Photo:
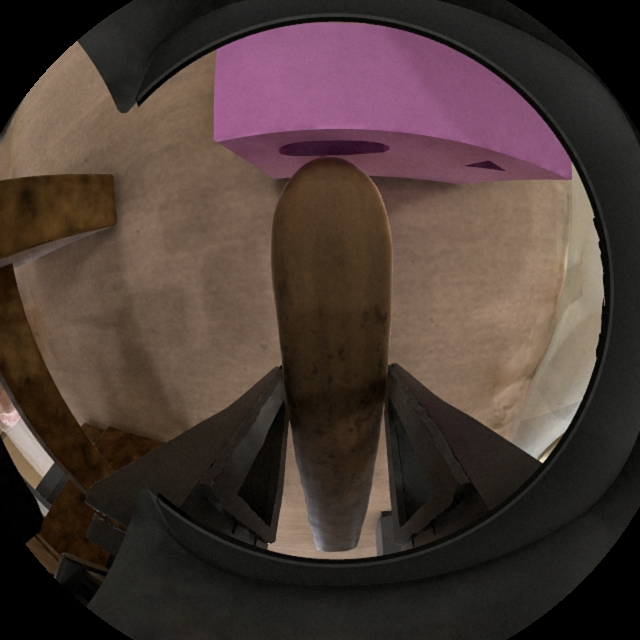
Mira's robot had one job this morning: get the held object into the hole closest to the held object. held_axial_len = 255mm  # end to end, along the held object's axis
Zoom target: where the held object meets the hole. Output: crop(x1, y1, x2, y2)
crop(110, 100, 480, 470)
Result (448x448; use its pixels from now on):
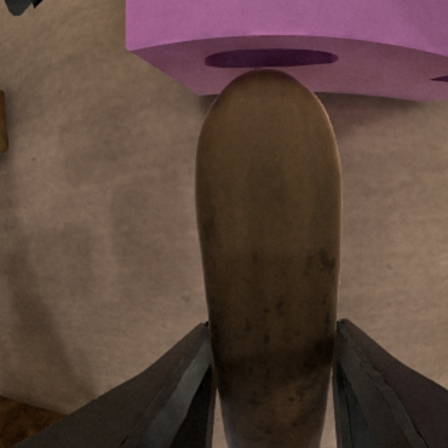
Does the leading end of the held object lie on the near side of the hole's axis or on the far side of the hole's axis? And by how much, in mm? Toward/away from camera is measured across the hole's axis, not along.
1.8 mm to the far side
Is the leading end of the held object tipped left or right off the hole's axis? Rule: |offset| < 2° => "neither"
neither
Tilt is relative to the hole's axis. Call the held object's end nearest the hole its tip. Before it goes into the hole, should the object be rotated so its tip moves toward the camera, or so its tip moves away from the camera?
It should be rotated so its tip moves toward the camera.
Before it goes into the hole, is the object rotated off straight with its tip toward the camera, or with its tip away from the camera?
It's rotated with its tip away from the camera.
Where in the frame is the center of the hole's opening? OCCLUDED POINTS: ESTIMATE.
[271, 59]
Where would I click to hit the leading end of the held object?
[263, 69]
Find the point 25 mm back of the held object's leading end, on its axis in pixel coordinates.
[267, 165]
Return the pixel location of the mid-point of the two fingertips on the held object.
[274, 336]
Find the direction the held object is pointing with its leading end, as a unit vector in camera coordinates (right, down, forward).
[-0.04, -0.93, -0.36]
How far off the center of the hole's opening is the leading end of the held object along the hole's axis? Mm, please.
2.4 mm
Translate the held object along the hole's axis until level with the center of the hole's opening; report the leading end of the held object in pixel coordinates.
[263, 60]
